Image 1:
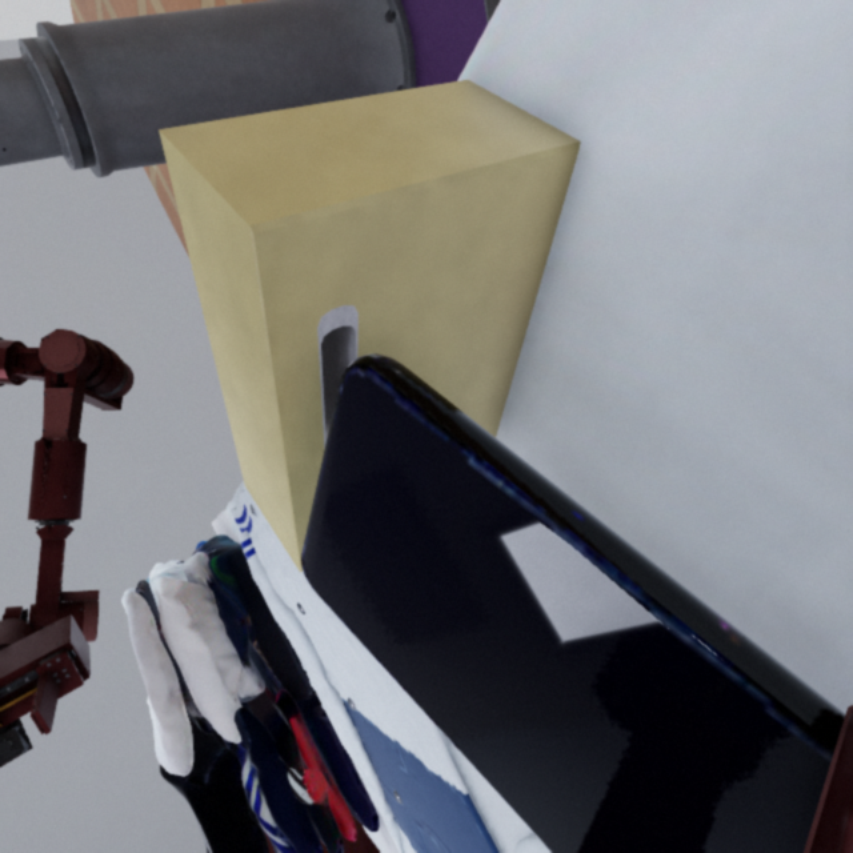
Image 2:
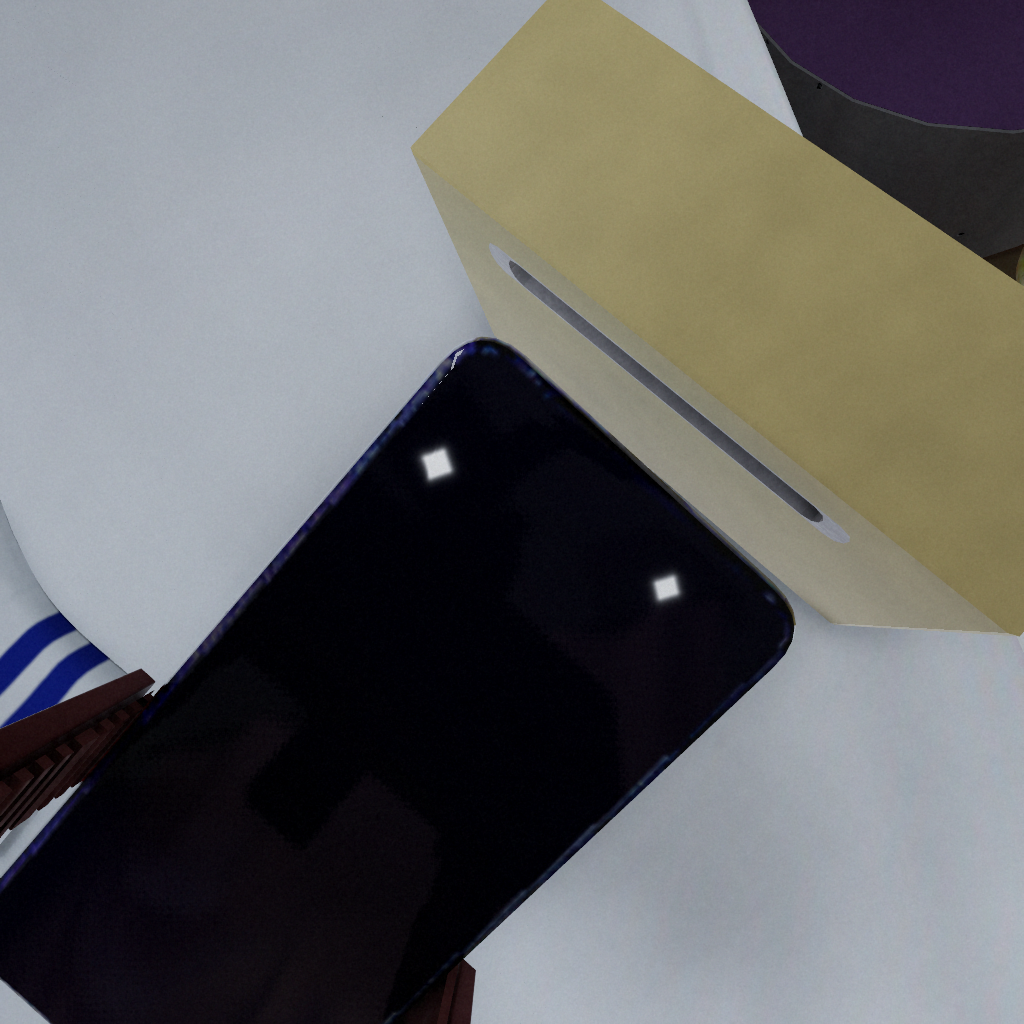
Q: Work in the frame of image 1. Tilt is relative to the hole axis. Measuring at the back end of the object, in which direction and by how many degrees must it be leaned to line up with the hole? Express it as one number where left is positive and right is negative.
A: +8°
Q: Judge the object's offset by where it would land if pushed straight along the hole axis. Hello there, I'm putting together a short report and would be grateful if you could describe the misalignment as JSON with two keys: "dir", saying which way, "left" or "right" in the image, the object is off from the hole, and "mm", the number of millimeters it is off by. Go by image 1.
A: {"dir": "left", "mm": 8}
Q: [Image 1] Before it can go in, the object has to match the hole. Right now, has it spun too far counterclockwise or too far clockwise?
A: clockwise
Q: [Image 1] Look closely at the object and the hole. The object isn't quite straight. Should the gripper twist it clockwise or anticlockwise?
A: anticlockwise
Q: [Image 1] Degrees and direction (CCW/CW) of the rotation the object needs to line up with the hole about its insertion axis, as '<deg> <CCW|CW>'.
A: 13 CCW
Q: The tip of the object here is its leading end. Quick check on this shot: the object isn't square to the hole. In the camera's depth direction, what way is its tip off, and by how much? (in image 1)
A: Toward the camera, 5°
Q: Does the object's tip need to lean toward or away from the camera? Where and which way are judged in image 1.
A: It needs to lean away from the camera.
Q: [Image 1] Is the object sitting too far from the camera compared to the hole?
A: No
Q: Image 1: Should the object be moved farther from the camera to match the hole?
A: Yes
